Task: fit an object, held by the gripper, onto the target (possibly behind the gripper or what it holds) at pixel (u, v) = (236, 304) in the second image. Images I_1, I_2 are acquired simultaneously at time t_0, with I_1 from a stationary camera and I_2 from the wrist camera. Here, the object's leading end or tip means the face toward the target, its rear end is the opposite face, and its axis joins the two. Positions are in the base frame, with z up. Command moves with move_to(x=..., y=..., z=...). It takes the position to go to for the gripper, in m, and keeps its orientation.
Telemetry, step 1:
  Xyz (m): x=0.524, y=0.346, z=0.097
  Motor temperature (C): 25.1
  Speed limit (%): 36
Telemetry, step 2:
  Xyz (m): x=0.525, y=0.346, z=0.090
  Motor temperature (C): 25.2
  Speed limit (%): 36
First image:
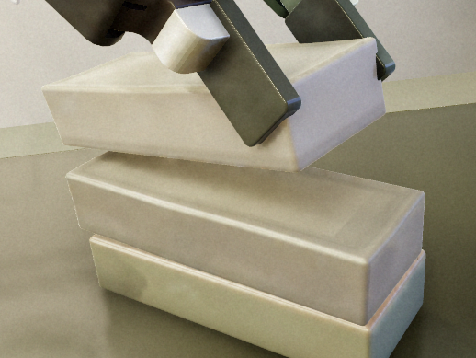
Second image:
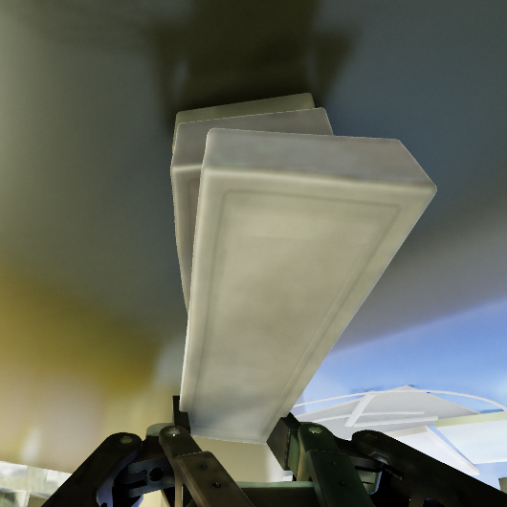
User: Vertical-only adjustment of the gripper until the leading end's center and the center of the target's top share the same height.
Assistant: move_to(x=0.525, y=0.346, z=0.074)

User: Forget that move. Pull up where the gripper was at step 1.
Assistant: x=0.524, y=0.346, z=0.097
